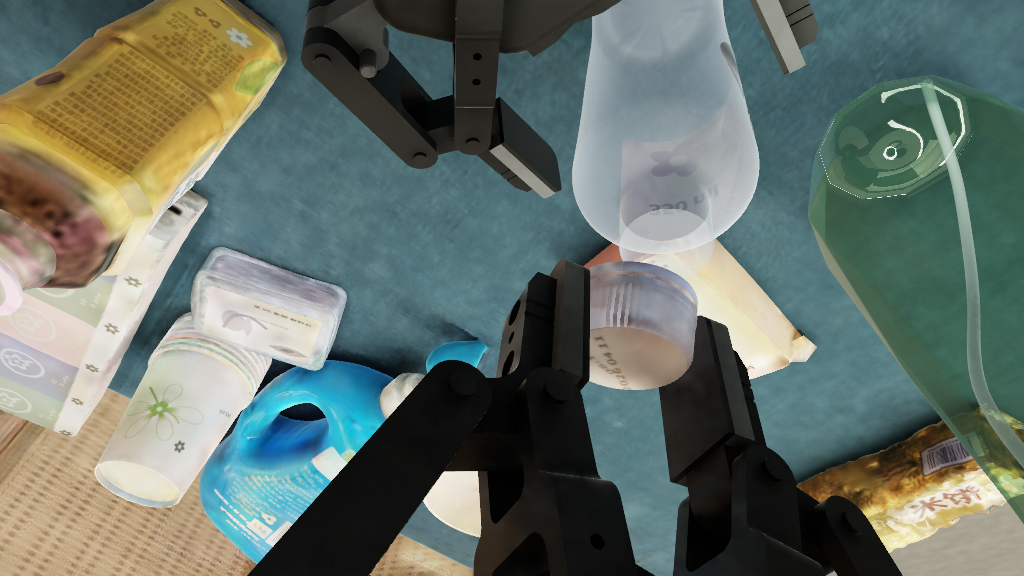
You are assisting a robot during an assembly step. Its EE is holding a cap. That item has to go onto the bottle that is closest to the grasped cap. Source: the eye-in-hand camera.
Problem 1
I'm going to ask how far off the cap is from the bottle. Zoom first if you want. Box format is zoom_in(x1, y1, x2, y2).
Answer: zoom_in(440, 140, 720, 420)
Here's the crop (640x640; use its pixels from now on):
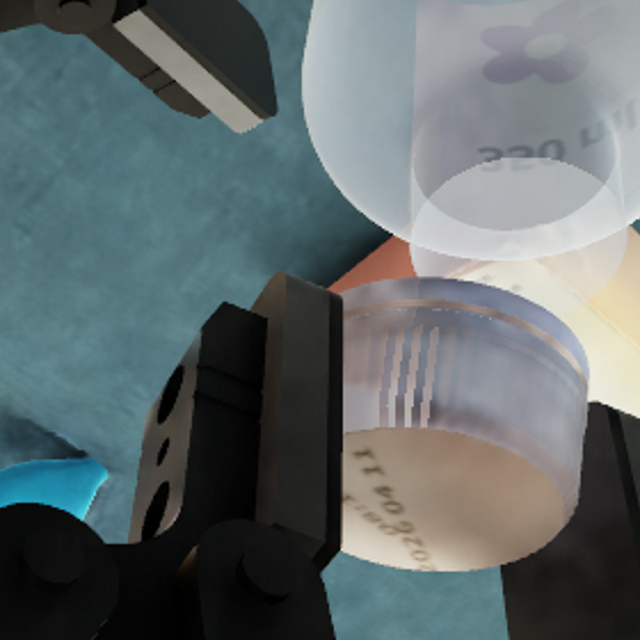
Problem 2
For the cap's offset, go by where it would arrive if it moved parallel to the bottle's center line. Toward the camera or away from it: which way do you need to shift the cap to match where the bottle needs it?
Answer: Toward
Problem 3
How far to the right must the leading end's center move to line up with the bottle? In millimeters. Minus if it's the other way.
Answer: 10.0
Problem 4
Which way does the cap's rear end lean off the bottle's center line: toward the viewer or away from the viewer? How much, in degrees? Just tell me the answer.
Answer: 12 deg away
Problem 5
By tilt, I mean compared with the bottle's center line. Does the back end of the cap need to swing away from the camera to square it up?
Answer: No
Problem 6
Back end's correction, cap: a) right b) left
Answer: a
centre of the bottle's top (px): (517, 243)
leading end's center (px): (435, 368)
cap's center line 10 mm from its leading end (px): (429, 444)
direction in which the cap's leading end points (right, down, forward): [0.17, -0.80, 0.57]
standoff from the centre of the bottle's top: 18.8 mm
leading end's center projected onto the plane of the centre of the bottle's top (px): (432, 262)
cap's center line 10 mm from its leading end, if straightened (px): (437, 432)
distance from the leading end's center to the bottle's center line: 10.2 mm
